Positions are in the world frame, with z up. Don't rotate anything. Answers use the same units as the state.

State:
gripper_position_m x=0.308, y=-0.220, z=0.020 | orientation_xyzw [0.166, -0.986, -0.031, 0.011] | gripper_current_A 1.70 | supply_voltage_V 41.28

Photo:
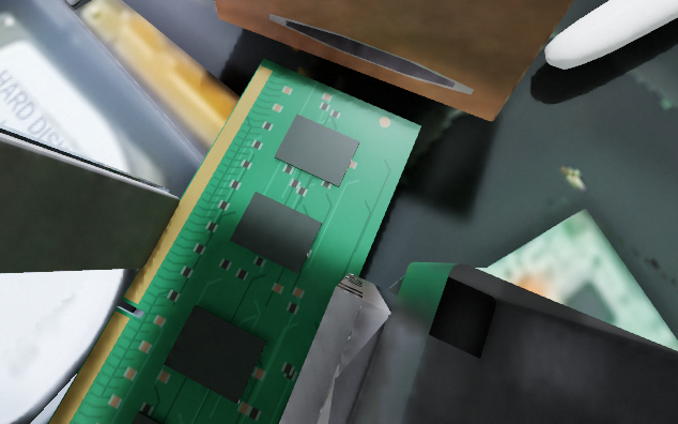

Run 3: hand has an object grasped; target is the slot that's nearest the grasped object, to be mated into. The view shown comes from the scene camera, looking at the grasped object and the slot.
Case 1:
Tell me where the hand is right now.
x=0.308, y=-0.220, z=0.020
